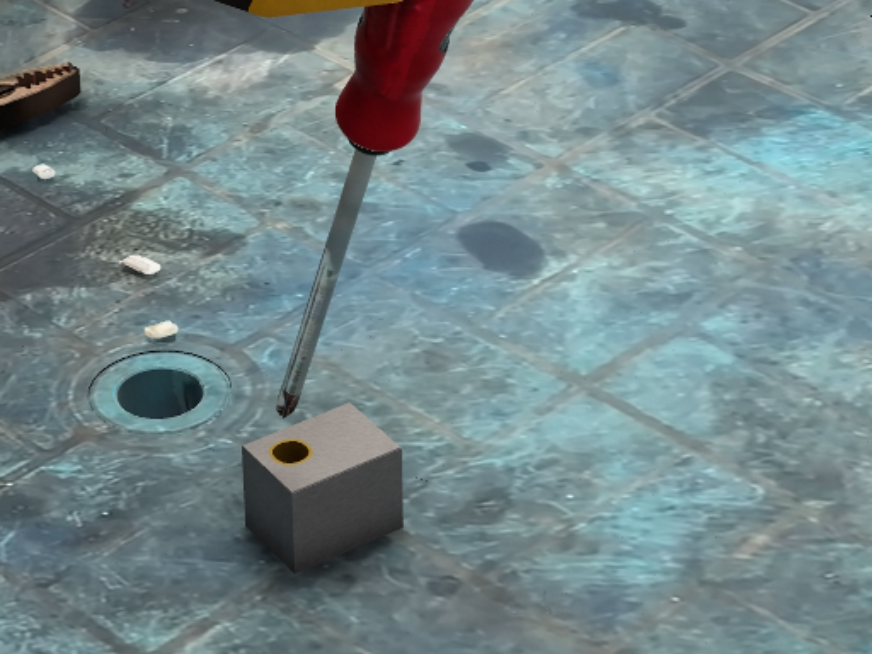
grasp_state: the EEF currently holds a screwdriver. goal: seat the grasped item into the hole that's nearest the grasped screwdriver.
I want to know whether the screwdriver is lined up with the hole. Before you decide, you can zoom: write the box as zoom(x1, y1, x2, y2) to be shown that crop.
zoom(210, 290, 400, 480)
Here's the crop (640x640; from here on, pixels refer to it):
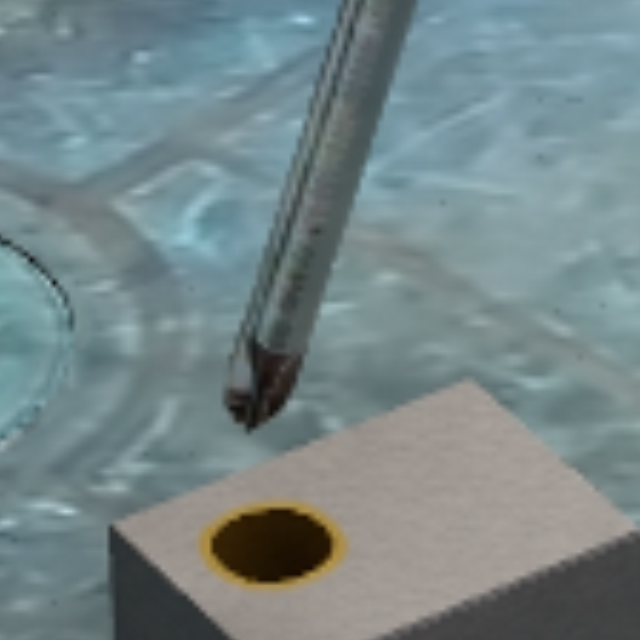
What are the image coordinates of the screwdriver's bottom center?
[247, 423]
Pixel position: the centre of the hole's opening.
[272, 545]
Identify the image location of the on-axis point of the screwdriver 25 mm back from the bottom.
[303, 243]
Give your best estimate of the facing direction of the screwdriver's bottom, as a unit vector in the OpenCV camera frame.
[-0.22, 0.62, 0.75]
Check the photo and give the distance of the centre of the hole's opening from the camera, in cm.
96.7 cm
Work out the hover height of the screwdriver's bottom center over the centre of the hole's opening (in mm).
15
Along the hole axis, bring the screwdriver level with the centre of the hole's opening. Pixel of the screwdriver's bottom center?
[252, 564]
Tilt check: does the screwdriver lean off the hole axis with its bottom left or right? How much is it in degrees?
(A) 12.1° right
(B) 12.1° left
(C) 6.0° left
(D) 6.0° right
B
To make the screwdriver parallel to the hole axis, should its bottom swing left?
No
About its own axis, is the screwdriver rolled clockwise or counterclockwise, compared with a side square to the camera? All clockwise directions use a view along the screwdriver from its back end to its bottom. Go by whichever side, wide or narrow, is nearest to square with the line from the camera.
Clockwise
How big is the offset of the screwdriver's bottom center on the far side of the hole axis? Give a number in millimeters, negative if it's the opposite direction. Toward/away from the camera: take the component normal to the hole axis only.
-3
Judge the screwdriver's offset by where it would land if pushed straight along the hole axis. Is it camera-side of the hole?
Yes.
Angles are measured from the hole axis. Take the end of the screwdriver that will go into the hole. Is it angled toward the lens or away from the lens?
Away from the lens
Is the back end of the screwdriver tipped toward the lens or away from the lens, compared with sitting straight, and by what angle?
Toward the lens, 16.2°
